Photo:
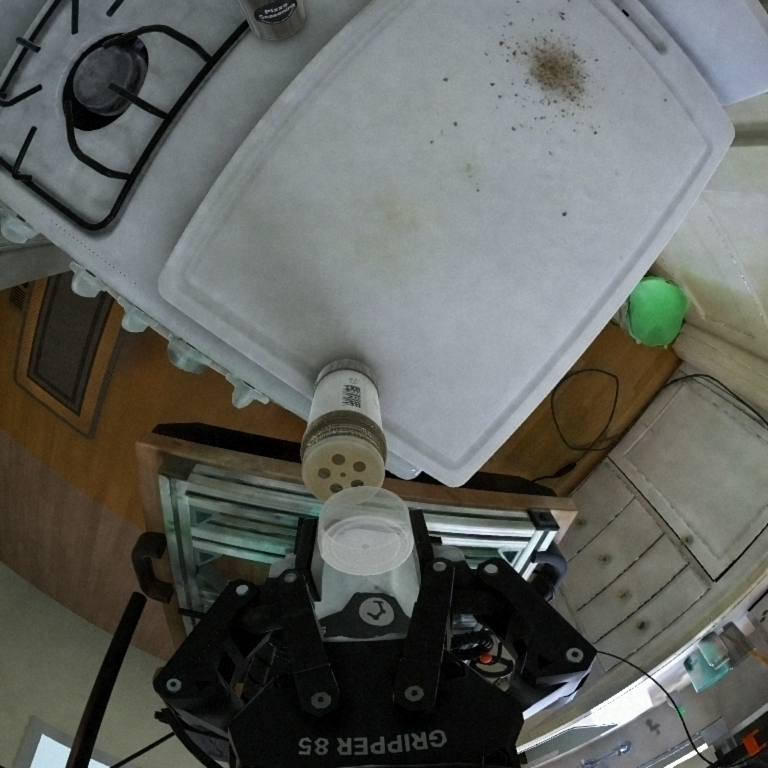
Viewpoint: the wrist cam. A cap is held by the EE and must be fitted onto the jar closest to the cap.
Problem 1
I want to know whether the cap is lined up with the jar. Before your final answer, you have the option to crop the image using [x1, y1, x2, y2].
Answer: [240, 420, 430, 610]
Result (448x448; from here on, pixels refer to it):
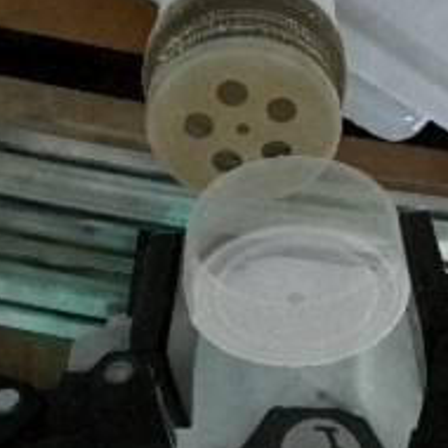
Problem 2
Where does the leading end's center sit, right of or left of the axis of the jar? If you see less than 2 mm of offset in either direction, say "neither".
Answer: right
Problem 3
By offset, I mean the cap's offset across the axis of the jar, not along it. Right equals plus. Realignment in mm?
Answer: -10 mm
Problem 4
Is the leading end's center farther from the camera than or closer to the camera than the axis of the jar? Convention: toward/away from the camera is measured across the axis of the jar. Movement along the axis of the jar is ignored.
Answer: farther
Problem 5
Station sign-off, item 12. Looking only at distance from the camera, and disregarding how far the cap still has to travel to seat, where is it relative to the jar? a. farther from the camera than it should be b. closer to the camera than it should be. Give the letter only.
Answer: a
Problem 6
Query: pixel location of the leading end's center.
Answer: [293, 236]
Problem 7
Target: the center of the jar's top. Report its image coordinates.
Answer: [243, 130]
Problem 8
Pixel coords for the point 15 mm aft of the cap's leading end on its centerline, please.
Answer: [295, 289]
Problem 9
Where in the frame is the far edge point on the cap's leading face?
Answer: [294, 305]
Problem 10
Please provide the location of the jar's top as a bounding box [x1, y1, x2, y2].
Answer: [144, 45, 342, 204]
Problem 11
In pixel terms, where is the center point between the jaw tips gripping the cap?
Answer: [294, 250]
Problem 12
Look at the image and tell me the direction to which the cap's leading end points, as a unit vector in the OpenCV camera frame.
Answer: [-0.07, -0.42, 0.90]
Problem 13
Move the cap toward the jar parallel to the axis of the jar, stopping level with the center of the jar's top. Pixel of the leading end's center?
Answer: [292, 211]
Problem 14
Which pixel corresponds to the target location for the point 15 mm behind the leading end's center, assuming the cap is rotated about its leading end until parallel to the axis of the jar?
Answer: [296, 287]
